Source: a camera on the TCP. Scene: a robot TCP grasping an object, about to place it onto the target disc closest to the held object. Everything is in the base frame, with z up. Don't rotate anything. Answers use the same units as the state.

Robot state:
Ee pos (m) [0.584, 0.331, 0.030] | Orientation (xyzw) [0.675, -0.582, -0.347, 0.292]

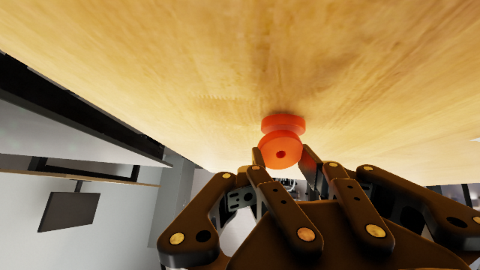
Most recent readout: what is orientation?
[0.675, -0.582, -0.347, 0.292]
